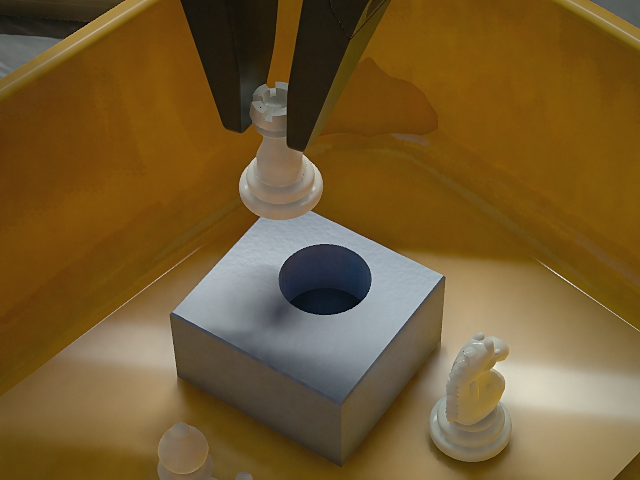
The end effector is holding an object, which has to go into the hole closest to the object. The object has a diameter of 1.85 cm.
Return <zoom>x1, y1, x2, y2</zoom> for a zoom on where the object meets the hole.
<zoom>90, 30, 460, 400</zoom>
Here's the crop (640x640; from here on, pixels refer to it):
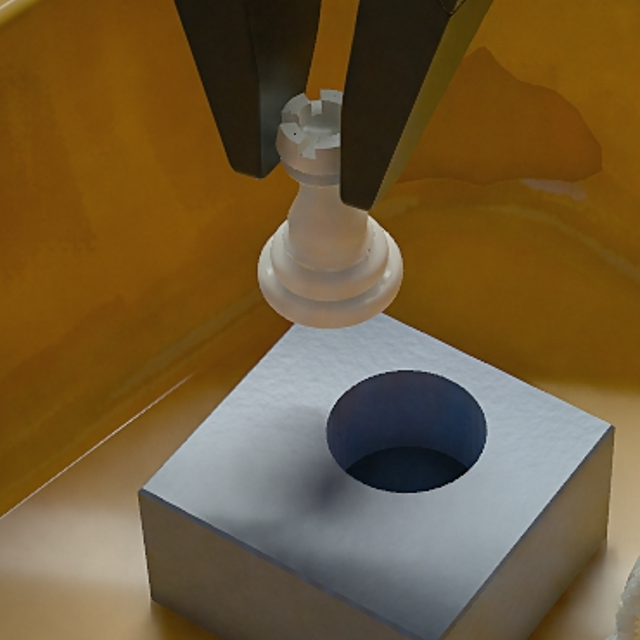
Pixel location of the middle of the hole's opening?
x=406, y=430
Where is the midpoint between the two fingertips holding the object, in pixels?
x=326, y=176
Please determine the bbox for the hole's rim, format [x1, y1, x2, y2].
[326, 370, 487, 493]
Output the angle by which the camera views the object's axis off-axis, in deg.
43°
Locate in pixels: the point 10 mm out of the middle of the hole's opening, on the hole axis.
x=405, y=380
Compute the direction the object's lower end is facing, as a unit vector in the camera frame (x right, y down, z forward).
[0.02, 0.66, 0.75]
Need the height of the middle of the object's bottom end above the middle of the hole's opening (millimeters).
18.8 mm
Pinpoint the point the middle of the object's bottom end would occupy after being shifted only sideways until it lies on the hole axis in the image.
x=405, y=334
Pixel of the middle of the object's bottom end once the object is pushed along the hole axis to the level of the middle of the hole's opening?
x=334, y=376
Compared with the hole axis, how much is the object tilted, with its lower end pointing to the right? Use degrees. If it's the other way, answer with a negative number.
0
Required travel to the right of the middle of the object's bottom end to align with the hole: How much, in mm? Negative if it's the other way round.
9.3
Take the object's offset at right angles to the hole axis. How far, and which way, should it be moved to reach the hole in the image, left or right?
9.3 mm right
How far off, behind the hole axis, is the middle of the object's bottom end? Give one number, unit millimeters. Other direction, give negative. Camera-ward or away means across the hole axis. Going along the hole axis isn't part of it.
9.7
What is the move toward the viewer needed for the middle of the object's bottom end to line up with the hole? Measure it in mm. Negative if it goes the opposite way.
9.7
